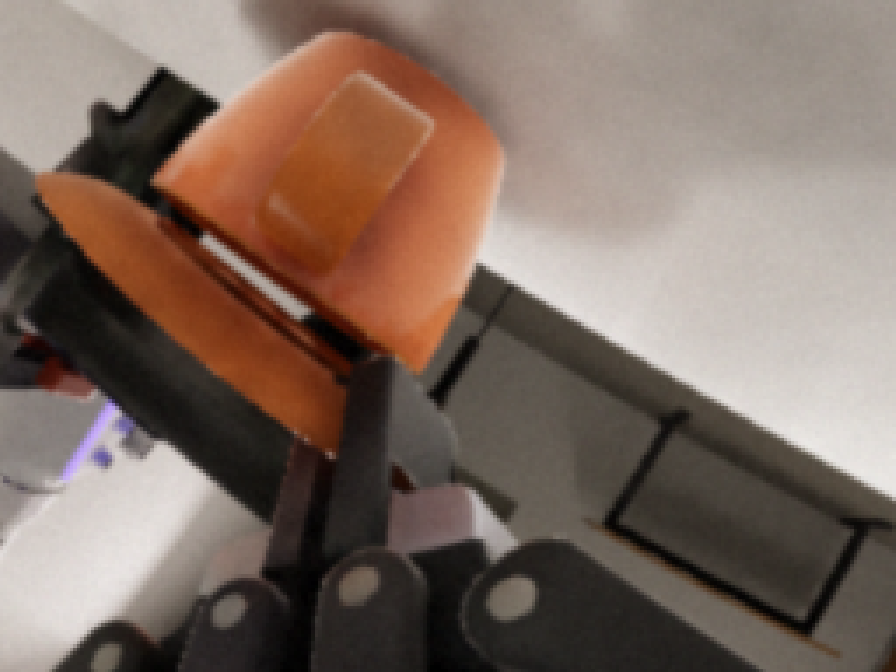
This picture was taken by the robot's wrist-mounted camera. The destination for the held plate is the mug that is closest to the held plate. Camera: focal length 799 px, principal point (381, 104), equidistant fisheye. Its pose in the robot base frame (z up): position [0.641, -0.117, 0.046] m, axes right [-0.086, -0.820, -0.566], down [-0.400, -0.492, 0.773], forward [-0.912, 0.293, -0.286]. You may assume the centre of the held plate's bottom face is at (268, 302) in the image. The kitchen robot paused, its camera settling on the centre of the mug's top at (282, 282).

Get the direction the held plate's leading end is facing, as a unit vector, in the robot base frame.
[0.04, -0.07, -1.00]
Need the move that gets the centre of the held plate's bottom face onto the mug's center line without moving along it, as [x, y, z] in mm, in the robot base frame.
[11.3, -3.2, 0.0]
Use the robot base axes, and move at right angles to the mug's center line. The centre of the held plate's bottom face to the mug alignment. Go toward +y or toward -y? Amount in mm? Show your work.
Move to the right ≈ -0.1 mm, along [-0.28, -0.96, 0.00]
Move further from the camera ≈ -11.7 mm, along [-0.96, 0.28, 0.00]
y: -0.1 × -0.96 + -11.7 × 0.28 = -3.2 mm
So: -y, 3.2 mm
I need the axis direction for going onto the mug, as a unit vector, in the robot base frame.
[0.00, 0.00, -1.00]
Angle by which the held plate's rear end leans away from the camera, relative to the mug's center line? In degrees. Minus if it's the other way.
3
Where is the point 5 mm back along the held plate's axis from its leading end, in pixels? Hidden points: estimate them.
(251, 322)
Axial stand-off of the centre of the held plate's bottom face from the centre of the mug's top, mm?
4.2 mm
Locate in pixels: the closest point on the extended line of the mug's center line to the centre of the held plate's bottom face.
(268, 301)
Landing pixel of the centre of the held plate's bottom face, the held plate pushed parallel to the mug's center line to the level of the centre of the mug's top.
(280, 284)
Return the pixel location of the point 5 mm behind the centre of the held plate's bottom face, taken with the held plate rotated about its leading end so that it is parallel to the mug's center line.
(252, 323)
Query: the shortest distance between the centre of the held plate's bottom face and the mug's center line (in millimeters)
11.7 mm
